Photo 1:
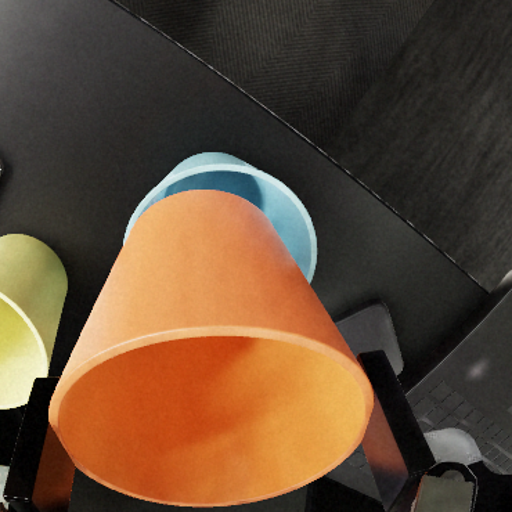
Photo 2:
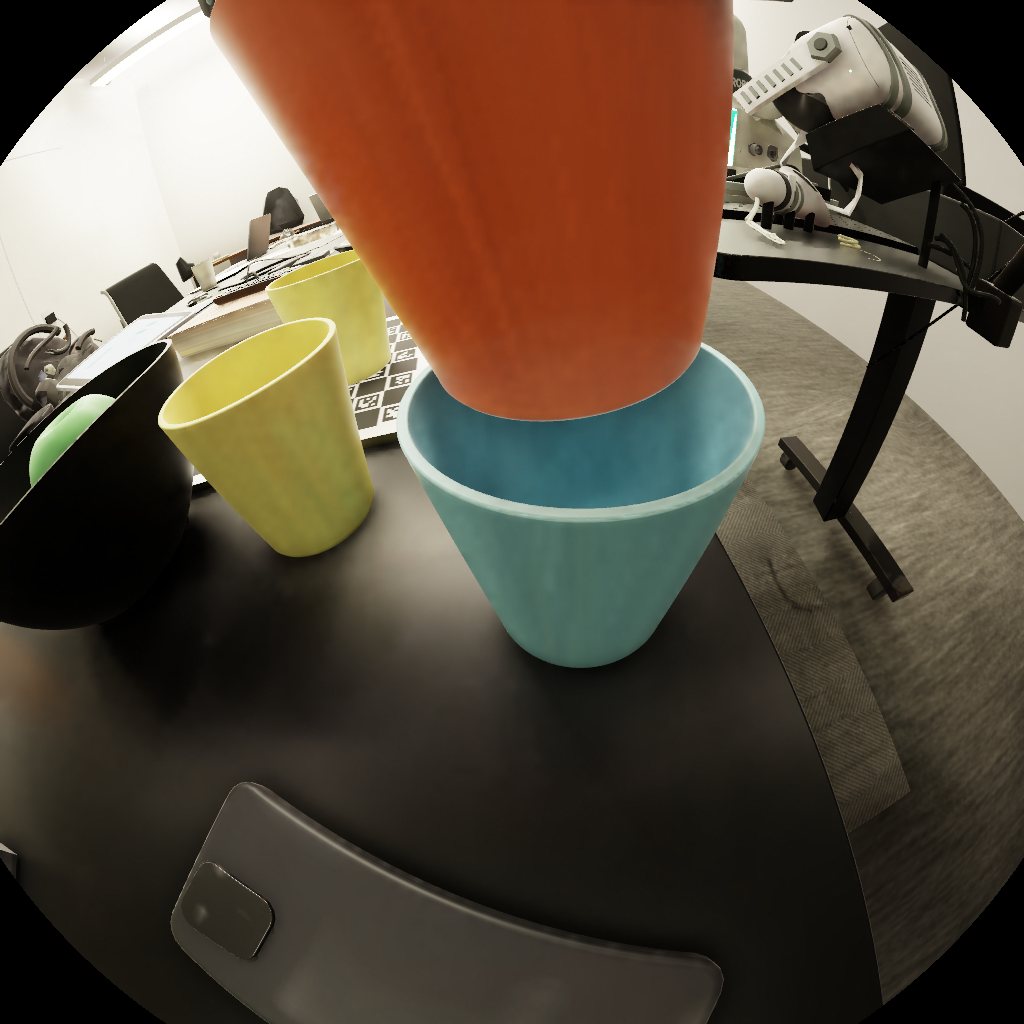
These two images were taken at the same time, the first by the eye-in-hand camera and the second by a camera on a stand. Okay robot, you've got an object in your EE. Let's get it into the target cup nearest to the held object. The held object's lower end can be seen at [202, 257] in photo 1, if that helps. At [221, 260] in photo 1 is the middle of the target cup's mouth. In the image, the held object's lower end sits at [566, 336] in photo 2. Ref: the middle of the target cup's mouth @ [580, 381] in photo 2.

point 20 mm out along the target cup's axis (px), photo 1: [224, 284]
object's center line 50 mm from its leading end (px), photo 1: [208, 354]
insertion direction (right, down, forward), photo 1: [-0.06, -0.27, 0.96]
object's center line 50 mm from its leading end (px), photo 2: [511, 105]
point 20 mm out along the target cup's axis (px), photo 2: [576, 290]
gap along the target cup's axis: 6.8 mm
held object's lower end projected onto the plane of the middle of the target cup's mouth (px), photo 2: [567, 363]
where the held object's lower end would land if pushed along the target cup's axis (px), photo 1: [202, 250]
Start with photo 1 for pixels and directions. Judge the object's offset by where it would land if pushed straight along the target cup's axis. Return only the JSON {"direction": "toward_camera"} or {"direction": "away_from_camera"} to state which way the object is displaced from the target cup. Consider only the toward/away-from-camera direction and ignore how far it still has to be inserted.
{"direction": "toward_camera"}
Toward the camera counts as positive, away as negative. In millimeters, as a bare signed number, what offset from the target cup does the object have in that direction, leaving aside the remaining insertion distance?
5.4
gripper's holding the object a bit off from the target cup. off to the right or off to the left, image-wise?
to the left
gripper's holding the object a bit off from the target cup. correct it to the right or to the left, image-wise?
to the right
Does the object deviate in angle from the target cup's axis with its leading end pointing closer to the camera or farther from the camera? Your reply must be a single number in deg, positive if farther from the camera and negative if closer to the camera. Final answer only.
-10
